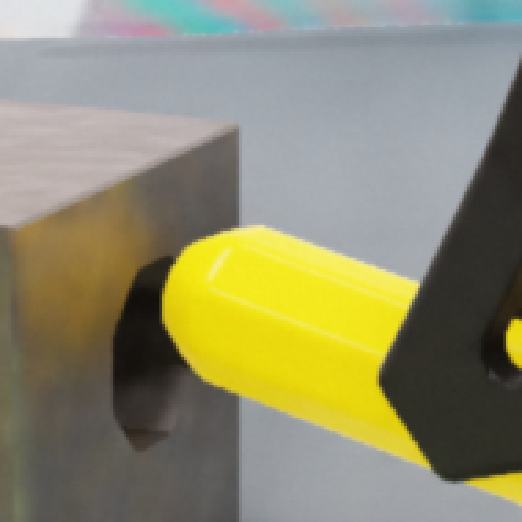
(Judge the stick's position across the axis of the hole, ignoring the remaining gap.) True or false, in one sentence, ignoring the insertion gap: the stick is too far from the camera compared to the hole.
False, it is not too far from the camera.
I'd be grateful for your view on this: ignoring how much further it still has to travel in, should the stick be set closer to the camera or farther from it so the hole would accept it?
farther
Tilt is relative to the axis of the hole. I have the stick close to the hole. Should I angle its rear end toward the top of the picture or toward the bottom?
Top
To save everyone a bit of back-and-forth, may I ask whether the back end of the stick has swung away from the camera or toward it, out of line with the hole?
Toward
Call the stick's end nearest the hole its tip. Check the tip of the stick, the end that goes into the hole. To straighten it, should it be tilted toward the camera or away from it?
Toward the camera
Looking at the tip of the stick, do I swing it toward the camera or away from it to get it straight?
Toward
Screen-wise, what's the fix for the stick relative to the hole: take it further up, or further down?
Take it further down on the screen.
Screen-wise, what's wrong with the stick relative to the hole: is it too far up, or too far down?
It's too far up on the screen.
